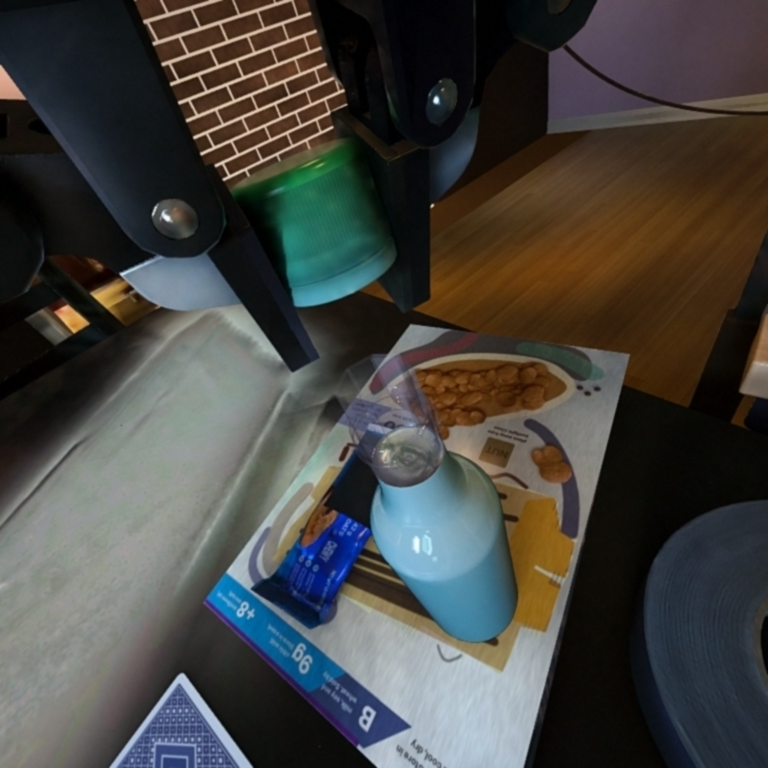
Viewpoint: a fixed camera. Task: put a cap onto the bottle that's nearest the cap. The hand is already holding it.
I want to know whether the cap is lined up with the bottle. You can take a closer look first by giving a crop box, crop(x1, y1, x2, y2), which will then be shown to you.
crop(220, 150, 560, 490)
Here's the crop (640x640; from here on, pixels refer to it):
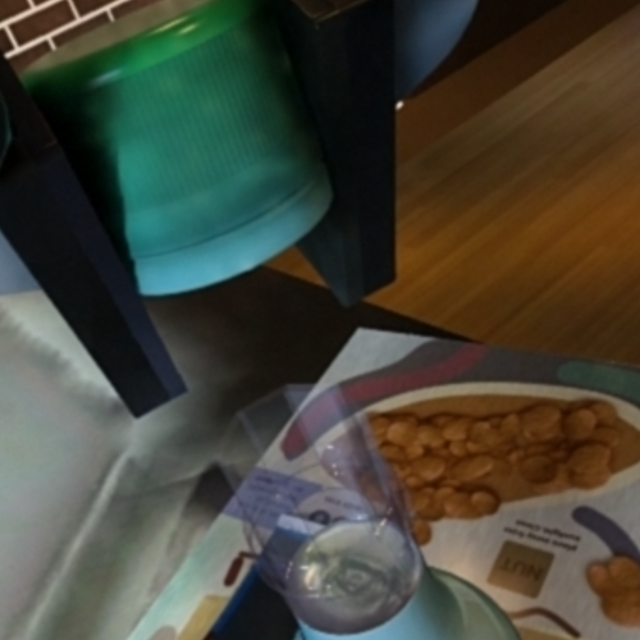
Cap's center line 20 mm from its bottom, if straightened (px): (136, 32)
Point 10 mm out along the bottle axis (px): (260, 374)
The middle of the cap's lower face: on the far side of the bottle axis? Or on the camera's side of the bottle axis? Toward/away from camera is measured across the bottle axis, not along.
Far side
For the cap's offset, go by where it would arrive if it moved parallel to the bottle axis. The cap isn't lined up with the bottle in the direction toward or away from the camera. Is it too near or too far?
Too far
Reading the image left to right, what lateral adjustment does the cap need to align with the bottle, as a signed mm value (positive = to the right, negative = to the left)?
-2.6 mm
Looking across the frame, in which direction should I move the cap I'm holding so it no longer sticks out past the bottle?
To the left.
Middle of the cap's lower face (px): (221, 231)
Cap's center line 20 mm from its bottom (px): (135, 30)
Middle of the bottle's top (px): (287, 433)
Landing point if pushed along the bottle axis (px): (296, 405)
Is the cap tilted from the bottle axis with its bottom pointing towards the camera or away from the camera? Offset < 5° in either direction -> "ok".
ok
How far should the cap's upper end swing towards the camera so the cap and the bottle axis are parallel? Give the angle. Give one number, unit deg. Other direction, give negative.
3
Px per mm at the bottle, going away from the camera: 4.9
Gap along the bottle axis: 26.2 mm
